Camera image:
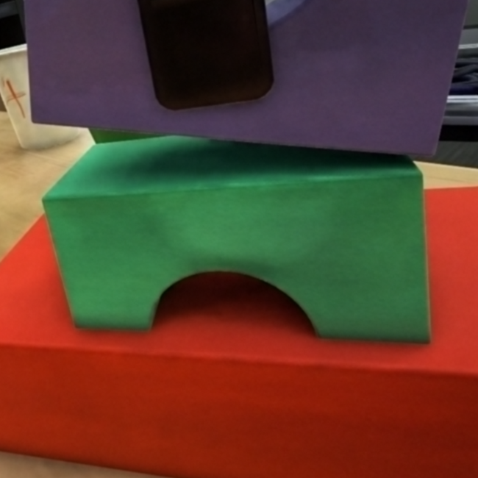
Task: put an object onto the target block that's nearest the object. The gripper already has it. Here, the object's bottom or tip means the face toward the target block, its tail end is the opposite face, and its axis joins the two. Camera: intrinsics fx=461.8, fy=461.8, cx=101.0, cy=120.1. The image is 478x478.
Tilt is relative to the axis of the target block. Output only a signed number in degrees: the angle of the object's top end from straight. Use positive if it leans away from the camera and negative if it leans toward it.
-2
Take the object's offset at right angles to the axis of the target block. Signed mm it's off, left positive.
-1.6 mm
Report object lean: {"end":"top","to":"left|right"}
{"end":"top","to":"right"}
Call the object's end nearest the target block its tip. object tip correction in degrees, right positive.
12
